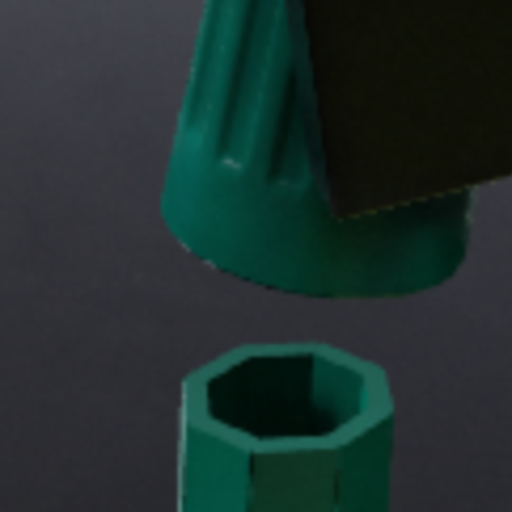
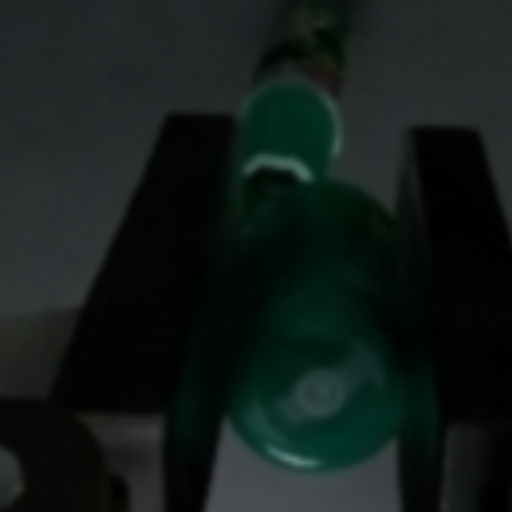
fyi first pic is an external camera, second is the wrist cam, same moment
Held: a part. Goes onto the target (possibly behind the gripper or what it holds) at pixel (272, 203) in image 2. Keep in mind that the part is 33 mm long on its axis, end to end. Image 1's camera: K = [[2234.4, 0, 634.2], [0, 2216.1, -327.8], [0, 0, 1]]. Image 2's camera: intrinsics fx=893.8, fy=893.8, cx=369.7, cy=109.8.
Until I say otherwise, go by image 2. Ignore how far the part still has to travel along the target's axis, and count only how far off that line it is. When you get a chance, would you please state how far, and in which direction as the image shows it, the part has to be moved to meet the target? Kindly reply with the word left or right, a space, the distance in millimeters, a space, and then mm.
left 6.6 mm
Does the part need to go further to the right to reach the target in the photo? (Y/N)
N
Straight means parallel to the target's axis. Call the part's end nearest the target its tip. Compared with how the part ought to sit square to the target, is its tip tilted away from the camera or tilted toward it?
Away from the camera
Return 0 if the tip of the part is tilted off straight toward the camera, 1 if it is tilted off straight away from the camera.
1
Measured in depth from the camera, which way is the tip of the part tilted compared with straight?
Away from the camera
